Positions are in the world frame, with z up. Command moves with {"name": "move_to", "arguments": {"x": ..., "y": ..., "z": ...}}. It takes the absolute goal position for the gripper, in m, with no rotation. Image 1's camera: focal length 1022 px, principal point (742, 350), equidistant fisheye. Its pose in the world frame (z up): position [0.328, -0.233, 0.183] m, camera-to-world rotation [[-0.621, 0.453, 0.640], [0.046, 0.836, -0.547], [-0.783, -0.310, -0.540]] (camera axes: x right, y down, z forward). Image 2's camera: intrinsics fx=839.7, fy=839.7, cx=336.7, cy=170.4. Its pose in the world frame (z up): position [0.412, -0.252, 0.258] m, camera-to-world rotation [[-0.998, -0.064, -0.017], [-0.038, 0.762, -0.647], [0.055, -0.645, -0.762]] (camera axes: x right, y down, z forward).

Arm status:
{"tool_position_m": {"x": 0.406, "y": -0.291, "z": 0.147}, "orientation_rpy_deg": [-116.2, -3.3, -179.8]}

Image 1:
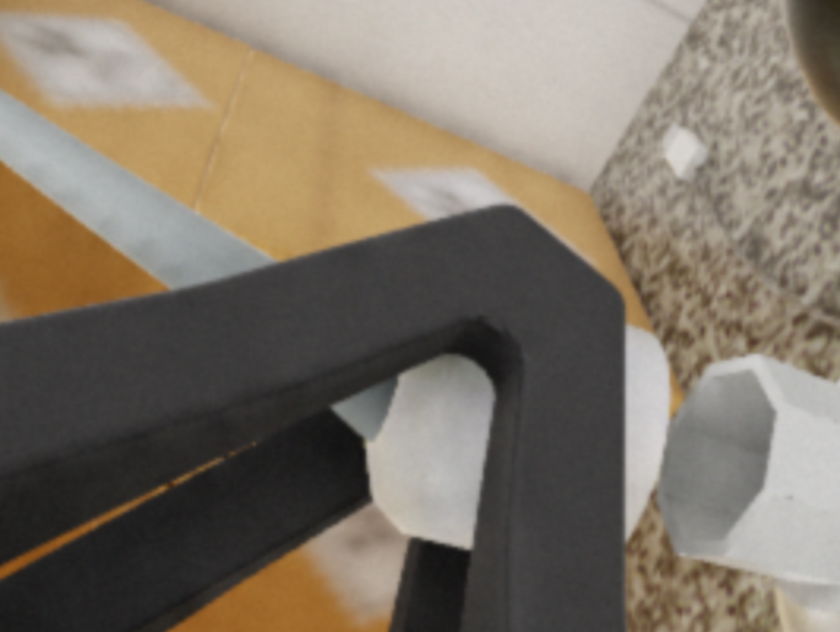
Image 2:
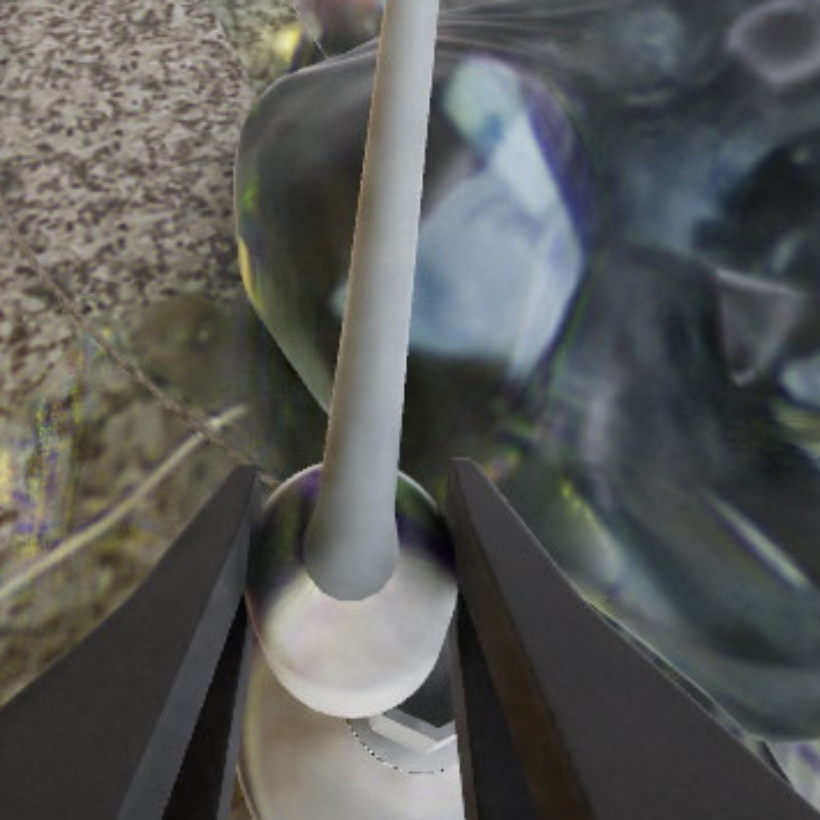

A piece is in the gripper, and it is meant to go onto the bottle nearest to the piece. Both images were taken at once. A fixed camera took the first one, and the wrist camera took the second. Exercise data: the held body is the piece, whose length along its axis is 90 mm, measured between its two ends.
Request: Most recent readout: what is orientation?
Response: [-116.2, -3.3, -179.8]
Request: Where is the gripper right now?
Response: {"x": 0.406, "y": -0.291, "z": 0.147}
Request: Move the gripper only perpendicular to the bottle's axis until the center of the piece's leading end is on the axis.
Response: {"name": "move_to", "arguments": {"x": 0.395, "y": -0.287, "z": 0.147}}
